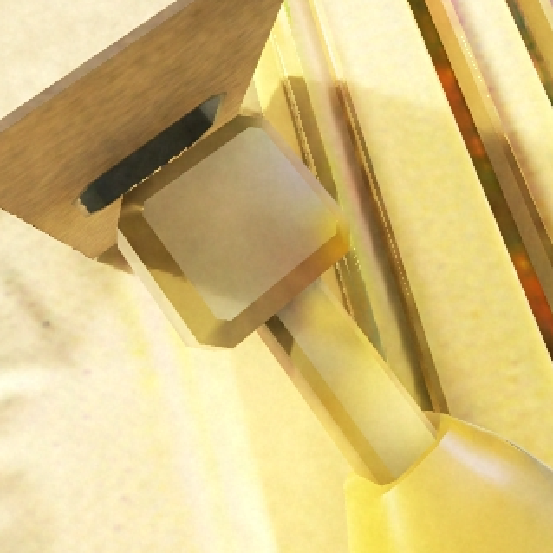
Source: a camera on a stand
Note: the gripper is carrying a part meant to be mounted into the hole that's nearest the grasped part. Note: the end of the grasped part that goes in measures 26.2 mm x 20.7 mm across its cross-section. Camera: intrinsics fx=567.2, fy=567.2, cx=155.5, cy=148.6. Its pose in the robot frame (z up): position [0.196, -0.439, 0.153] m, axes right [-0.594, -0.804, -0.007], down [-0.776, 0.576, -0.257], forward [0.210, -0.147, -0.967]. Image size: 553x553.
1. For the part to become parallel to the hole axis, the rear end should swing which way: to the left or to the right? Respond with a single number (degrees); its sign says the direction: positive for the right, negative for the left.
-1
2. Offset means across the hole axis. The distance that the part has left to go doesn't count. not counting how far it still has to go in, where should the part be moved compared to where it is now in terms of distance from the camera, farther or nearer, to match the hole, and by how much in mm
farther, 8.6 mm
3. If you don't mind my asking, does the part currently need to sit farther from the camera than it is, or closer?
farther
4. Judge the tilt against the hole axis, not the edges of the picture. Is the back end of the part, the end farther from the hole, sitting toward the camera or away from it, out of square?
Toward the camera
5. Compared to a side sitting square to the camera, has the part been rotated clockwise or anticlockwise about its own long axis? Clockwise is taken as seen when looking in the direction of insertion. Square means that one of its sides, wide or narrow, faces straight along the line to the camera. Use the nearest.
clockwise
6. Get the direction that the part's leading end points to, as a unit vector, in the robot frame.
[1.00, 0.01, -0.04]
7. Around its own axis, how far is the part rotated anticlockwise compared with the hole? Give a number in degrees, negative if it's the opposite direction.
-7
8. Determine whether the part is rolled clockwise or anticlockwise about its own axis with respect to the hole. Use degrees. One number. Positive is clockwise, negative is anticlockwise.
7
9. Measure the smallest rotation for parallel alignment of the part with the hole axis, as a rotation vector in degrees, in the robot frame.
[0, -2, -1]
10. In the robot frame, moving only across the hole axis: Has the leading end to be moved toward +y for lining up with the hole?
yes
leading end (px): [177, 170]
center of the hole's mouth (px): [151, 158]
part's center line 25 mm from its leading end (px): [289, 311]
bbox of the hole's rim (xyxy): [74, 89, 223, 216]
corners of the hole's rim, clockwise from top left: [74, 195], [223, 89], [211, 130], [92, 216]
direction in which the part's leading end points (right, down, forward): [-0.60, -0.76, 0.25]
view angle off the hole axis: 78 degrees
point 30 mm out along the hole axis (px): [268, 312]
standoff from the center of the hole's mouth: 0.55 cm
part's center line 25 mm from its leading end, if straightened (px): [286, 312]
